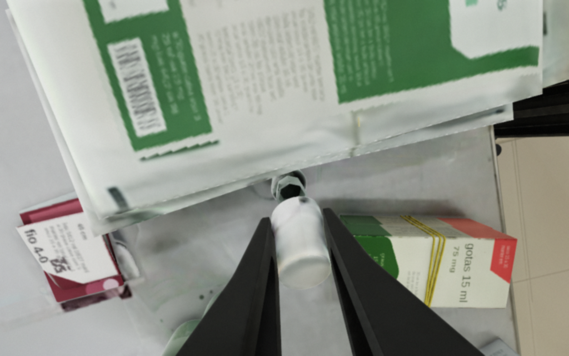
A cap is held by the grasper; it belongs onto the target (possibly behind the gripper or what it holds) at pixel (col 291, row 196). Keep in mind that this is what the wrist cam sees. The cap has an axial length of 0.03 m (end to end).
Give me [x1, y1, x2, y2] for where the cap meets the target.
[230, 140, 390, 300]
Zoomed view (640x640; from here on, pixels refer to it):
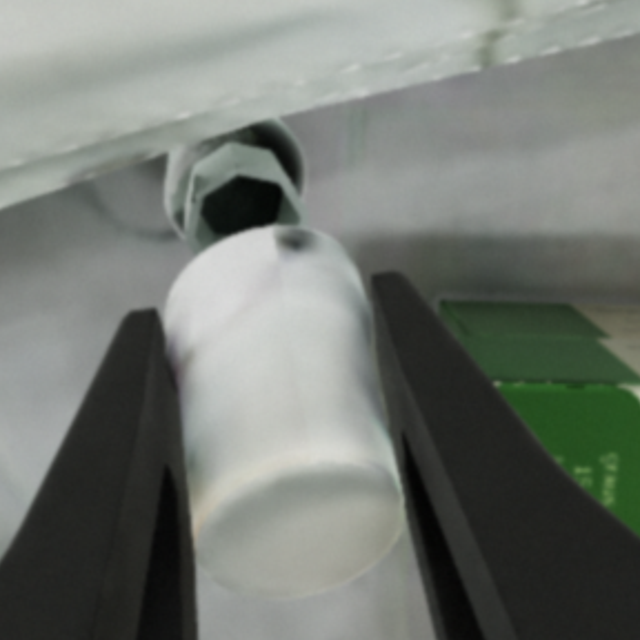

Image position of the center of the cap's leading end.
x=261, y=301

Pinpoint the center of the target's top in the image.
x=247, y=227

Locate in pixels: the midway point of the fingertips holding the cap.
x=269, y=327

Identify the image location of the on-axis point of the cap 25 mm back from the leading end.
x=292, y=491

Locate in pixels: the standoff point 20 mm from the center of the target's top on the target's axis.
x=255, y=265

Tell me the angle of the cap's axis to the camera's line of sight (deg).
41 degrees

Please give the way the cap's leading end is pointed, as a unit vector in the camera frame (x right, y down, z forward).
[-0.07, -0.53, 0.84]

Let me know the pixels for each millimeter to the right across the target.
7.3

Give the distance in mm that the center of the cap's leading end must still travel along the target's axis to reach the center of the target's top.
Can't tell exactly from nearly end-on: about 18 to 32 mm. A look from the side would settle it.

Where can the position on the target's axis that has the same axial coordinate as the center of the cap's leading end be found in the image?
x=259, y=283

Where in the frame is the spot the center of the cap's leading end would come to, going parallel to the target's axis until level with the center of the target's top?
x=249, y=242

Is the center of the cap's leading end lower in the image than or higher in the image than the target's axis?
lower

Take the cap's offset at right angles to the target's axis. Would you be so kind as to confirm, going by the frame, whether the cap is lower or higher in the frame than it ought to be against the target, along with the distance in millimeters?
Lower, 2 mm

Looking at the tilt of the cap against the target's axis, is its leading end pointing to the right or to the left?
left

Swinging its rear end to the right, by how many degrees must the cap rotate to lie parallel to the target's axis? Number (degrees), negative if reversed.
-3

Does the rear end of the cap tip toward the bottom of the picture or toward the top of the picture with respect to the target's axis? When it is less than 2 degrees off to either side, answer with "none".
down

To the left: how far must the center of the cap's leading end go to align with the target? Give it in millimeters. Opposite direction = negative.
0
